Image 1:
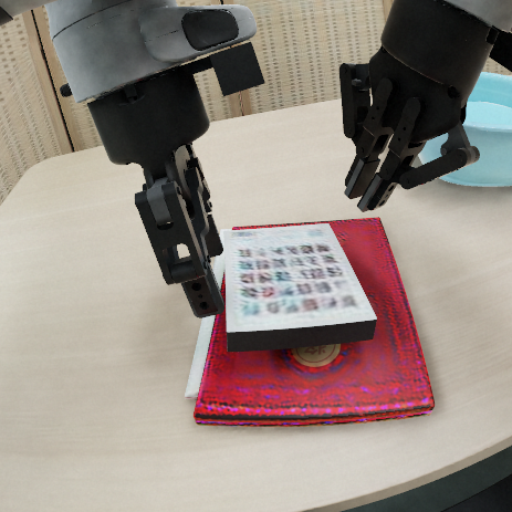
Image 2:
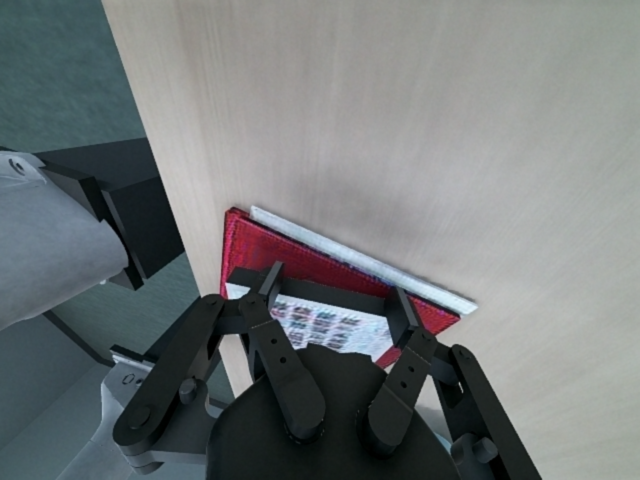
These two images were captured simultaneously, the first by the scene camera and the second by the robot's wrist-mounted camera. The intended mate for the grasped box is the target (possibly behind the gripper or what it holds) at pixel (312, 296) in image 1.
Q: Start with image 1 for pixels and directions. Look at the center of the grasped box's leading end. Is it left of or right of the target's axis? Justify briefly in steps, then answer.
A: Leading end at [289, 285], target at [312, 296]
Gap along the axis ≈ 15.0 mm
Pushed straight on, it lands at [289, 299]
Its miss has a component of 22.3 px left
Scale that way ≈ 1.23 px/mm
Offset = 22.3 / 1.23 = 18.1 mm
=> left
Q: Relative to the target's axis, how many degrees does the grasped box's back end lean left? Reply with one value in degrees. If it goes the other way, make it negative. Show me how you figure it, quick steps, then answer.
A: Leading end at [289, 285]
10 mm back along its center line: [289, 274]
If it were straight, that would be at [288, 276]
The difference has a component of 1.0 px right
At about 1.29 px/mm, that's 1.0 / 1.29 = 0.8 mm
Its back end leans asin(0.8 / 10) = 5° that way, so its leading end points left
=> -5
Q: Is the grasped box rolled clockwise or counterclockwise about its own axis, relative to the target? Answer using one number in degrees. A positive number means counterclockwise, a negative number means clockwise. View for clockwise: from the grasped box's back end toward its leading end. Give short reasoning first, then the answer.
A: Across its leading end, its midline runs from [226, 290] to [349, 280]
Matched to the target, that would run from [226, 284] to [350, 285]
So it's rolled about 9° counterclockwise
=> 9
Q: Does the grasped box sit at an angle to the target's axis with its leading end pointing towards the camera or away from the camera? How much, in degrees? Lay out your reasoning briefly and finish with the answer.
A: If it were straight, the grasped box would be seen about 48° from end-on
It's seen about 57° from end-on
Its back end leans 57 - 48 = 9° away from the camera, so its leading end points towards the camera
=> 9° towards
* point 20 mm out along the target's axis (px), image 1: [311, 277]
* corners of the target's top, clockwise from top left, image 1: [231, 226], [379, 214], [436, 407], [191, 416]
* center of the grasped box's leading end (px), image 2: [313, 314]
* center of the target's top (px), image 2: [314, 312]
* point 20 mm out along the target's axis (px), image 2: [309, 329]
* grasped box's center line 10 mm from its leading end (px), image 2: [312, 324]
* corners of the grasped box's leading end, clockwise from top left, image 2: [234, 265], [411, 304], [370, 349], [243, 322]
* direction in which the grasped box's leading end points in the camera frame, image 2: [0.13, -0.65, 0.75]
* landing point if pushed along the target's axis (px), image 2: [317, 302]
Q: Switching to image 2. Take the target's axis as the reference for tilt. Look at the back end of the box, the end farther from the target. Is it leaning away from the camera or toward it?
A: Away
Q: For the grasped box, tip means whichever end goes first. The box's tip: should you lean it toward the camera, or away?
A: away
